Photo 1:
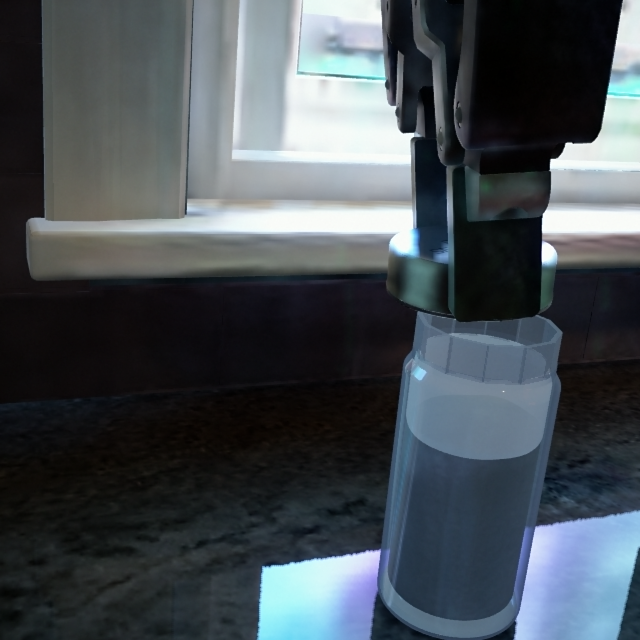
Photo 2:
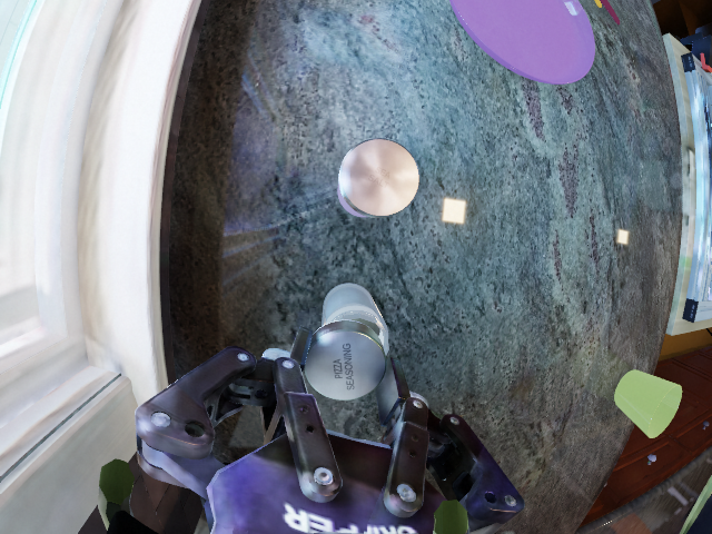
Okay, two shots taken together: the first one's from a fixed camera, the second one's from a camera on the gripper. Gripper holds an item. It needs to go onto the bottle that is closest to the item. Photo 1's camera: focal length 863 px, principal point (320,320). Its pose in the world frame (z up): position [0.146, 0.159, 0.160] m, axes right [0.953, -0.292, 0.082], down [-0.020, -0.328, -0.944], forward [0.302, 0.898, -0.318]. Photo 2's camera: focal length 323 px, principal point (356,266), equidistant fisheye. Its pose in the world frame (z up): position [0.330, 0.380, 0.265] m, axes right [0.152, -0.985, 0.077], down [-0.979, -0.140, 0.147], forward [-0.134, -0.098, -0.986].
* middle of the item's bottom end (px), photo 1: (468,293)
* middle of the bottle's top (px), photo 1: (489,322)
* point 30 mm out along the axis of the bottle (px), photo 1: (505,212)
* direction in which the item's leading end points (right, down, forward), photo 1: [-0.03, 0.94, 0.35]
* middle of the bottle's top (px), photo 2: (356,347)
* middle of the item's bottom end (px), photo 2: (344,355)
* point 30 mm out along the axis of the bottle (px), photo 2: (361,370)
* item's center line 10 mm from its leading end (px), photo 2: (345,364)
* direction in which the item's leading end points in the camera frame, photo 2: [-0.08, -0.21, 0.97]
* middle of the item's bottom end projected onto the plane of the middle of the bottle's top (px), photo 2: (343,351)
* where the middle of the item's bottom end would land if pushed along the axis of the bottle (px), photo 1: (465,314)
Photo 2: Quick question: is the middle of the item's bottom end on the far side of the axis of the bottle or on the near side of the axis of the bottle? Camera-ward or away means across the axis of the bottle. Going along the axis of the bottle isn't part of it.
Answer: far side
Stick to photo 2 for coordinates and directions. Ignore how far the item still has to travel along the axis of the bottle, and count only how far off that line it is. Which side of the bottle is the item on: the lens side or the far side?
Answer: the far side
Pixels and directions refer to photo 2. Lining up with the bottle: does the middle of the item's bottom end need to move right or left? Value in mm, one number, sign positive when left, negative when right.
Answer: -7.9
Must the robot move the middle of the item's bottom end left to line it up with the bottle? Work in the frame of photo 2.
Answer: no
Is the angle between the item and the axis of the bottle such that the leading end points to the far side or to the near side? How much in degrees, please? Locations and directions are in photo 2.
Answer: near side, 4 degrees
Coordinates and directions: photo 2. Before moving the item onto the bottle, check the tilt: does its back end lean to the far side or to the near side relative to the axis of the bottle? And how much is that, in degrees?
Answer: far side, 4 degrees
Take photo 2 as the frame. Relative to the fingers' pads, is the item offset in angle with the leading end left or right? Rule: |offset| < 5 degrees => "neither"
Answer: neither
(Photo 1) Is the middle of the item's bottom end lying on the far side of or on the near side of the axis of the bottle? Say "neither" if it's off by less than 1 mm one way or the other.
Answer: far side
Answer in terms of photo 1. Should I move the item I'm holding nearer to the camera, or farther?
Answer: I should move it nearer.
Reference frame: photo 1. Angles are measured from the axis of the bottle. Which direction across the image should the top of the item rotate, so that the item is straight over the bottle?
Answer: Right
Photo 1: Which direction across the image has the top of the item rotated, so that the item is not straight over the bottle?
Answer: Left
